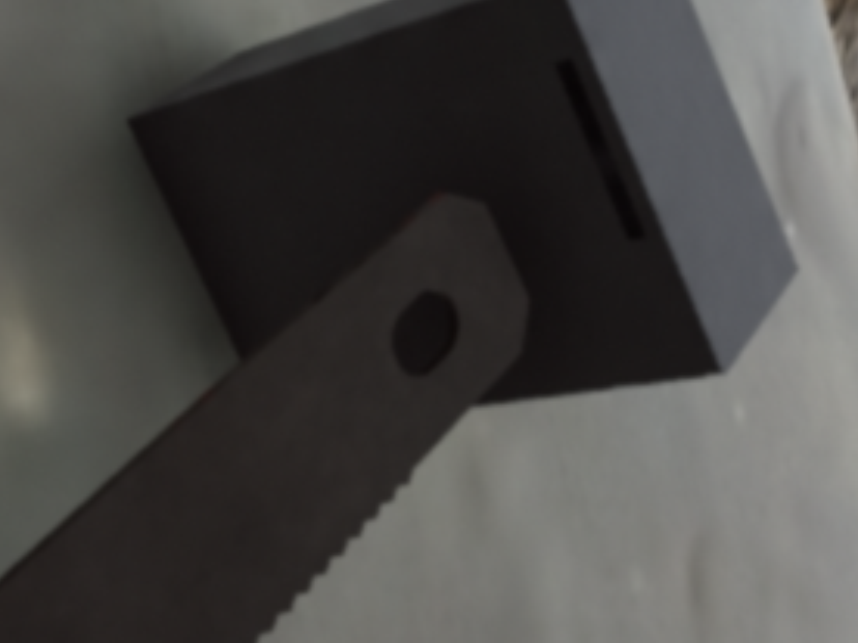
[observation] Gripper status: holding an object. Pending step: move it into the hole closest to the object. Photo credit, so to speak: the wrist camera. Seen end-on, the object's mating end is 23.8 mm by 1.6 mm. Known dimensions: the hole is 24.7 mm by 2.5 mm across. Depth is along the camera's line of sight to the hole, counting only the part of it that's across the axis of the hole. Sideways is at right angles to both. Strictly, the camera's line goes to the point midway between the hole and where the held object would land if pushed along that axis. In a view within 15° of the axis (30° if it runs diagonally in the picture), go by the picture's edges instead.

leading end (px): [502, 251]
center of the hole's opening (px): [600, 150]
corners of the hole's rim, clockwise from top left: [554, 62], [571, 57], [646, 237], [628, 240]
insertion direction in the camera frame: [0.54, -0.39, 0.74]
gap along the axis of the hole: 13.8 mm
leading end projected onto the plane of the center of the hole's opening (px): [550, 205]
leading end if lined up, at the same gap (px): [552, 196]
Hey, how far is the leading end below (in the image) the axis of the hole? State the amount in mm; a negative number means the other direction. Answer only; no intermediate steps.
0.6
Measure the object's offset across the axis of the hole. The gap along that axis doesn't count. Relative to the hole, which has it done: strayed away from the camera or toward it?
away
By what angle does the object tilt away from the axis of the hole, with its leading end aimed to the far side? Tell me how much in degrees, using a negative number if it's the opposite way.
-13
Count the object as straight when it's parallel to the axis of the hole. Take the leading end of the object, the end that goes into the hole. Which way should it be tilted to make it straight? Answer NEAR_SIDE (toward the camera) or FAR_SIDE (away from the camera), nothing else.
FAR_SIDE
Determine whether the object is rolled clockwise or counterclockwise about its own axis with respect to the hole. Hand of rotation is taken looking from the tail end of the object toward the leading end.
clockwise
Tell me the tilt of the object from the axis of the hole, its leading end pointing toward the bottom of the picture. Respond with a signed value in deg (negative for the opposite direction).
-1
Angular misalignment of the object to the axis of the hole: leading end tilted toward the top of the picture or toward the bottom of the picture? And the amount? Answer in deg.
up, 1 deg
